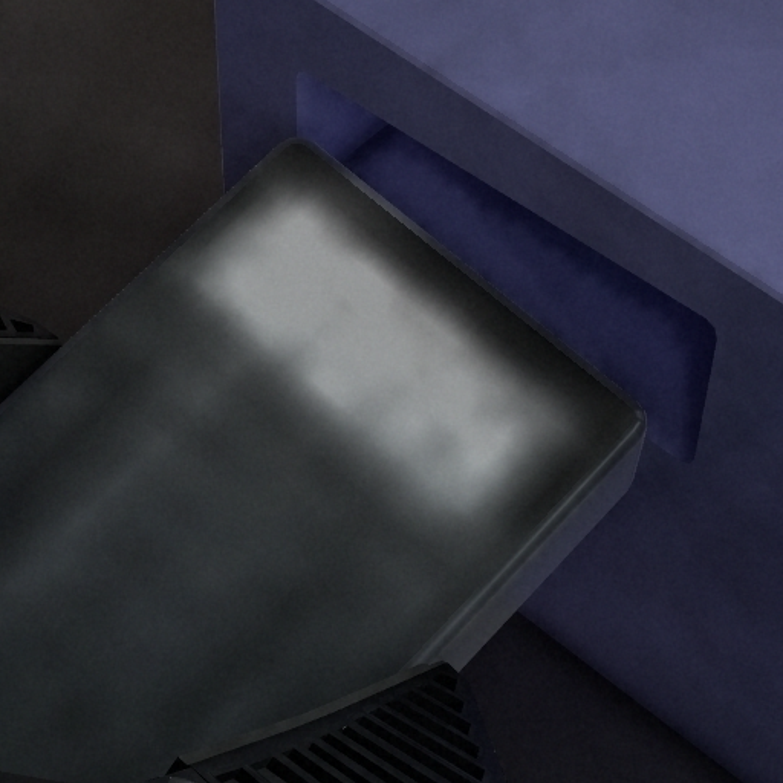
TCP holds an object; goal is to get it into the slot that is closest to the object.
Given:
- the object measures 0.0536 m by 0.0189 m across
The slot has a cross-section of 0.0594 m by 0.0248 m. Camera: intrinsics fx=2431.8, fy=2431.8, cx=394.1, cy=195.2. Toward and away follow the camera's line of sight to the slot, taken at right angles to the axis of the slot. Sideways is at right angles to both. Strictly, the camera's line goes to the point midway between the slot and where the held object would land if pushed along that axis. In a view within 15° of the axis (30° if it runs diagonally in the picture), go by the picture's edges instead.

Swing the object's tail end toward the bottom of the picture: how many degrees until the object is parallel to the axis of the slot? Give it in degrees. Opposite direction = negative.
-4
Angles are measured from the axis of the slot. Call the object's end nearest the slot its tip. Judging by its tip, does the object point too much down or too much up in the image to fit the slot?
up
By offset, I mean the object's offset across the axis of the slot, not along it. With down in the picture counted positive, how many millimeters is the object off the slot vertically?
1.7 mm
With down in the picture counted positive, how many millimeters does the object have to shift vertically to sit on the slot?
-1.7 mm
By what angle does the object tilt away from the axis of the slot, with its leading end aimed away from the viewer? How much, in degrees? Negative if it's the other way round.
-11
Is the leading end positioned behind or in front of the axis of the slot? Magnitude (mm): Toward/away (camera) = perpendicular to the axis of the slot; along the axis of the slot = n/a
5.8 mm behind
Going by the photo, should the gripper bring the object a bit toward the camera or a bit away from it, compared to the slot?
A bit toward the camera, 5.8 mm.
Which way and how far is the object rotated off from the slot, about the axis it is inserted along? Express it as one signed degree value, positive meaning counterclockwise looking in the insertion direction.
-10°
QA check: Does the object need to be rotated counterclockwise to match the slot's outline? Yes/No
Yes
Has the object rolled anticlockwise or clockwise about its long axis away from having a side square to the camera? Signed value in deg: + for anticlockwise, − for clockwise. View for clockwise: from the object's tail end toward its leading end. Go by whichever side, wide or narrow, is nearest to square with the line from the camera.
16
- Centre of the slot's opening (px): (491, 255)
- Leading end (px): (469, 294)
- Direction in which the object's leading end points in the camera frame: [0.68, -0.66, 0.33]
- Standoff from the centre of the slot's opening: 2.0 mm
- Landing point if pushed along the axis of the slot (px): (481, 284)
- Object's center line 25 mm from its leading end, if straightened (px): (317, 425)
